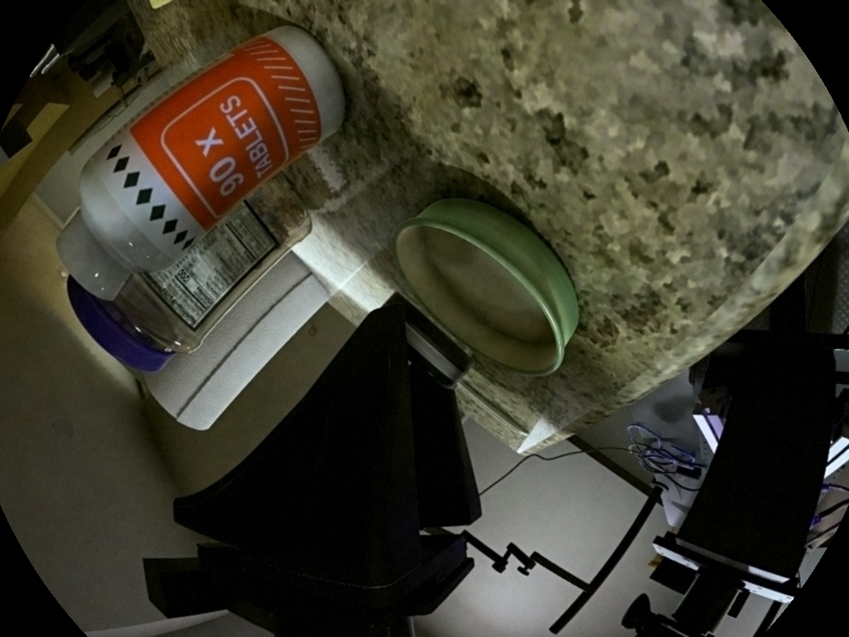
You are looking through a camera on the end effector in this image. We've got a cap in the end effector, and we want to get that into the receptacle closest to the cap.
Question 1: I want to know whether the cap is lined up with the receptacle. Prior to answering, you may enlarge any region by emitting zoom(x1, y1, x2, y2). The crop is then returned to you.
zoom(290, 20, 660, 390)
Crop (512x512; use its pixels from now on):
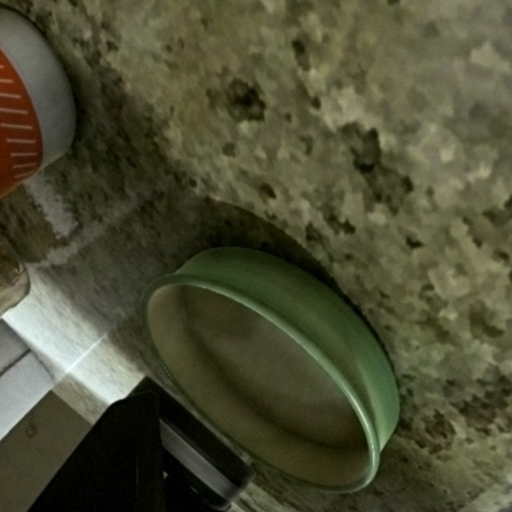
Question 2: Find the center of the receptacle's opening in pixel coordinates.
(246, 398)
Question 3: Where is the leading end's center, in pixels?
(201, 424)
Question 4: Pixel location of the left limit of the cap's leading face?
(147, 375)
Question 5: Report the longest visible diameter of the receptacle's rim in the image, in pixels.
279 px
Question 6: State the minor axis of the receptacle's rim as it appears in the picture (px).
116 px
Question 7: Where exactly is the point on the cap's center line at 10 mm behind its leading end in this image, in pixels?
(177, 451)
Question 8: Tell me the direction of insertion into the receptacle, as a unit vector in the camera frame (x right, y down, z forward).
[0.65, -0.71, 0.28]
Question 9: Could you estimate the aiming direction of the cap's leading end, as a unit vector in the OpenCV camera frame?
[0.67, -0.74, 0.01]
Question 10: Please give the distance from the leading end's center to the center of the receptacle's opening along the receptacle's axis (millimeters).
8.9 mm
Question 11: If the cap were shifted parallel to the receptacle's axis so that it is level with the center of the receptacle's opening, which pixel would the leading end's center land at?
(222, 401)
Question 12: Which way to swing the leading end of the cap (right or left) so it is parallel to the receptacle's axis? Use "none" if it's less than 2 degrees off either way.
none
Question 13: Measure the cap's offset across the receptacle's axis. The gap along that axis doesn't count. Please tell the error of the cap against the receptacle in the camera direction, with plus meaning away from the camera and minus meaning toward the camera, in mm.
+12.6 mm
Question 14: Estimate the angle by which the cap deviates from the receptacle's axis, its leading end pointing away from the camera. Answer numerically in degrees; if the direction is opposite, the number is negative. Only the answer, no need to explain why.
-16
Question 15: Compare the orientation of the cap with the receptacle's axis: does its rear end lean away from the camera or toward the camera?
away
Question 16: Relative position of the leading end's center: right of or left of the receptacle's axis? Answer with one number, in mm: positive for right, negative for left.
-4.2
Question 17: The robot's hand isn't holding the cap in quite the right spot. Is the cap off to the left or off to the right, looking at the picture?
It's off to the left.
